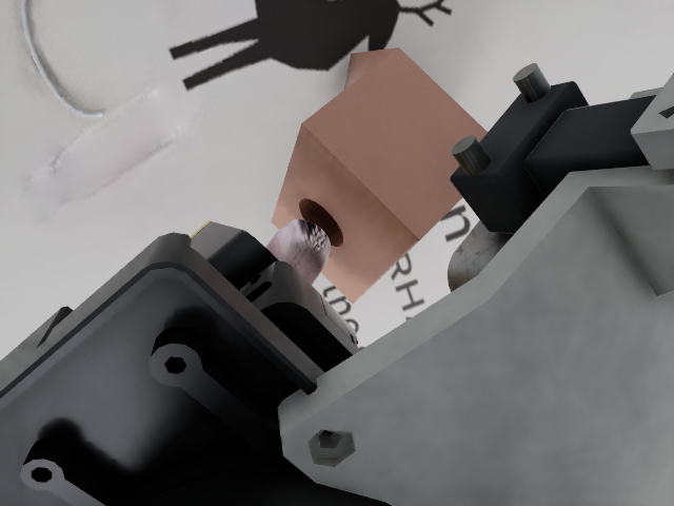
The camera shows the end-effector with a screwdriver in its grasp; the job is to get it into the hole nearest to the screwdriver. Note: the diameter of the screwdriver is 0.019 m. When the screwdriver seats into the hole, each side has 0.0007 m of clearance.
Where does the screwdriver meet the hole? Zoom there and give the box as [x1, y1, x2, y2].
[270, 170, 380, 280]
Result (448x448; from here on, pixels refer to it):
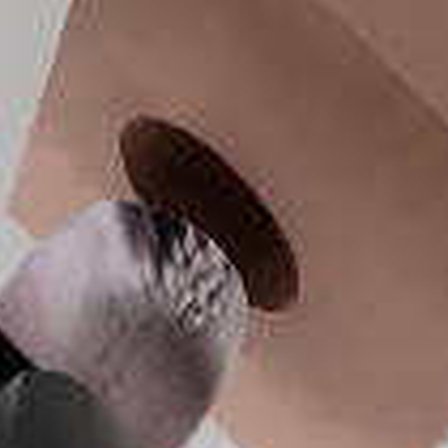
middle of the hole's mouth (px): [208, 216]
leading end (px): [171, 257]
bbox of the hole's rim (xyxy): [119, 117, 299, 311]
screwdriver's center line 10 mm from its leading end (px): [110, 343]
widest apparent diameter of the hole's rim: 246 px
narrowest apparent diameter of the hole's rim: 98 px
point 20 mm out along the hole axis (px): [36, 369]
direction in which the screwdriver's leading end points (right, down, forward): [0.46, -0.71, 0.54]
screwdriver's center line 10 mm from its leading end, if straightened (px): [85, 333]
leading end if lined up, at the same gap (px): [166, 253]
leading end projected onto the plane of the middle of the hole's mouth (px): [212, 220]

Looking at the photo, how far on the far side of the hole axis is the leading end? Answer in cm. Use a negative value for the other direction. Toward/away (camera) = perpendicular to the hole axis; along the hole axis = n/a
0.0

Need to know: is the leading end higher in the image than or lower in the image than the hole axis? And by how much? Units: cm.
0.0 cm

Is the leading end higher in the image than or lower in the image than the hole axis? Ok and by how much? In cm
0.0 cm

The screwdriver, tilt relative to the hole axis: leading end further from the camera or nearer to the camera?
further

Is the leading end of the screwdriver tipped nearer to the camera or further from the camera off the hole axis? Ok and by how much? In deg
11° further

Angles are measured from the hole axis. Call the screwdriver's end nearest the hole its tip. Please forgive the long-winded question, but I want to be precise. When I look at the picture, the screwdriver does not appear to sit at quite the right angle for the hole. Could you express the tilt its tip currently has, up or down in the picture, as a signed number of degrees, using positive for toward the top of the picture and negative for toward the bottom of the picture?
+11°

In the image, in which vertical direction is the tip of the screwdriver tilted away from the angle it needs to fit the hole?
Up
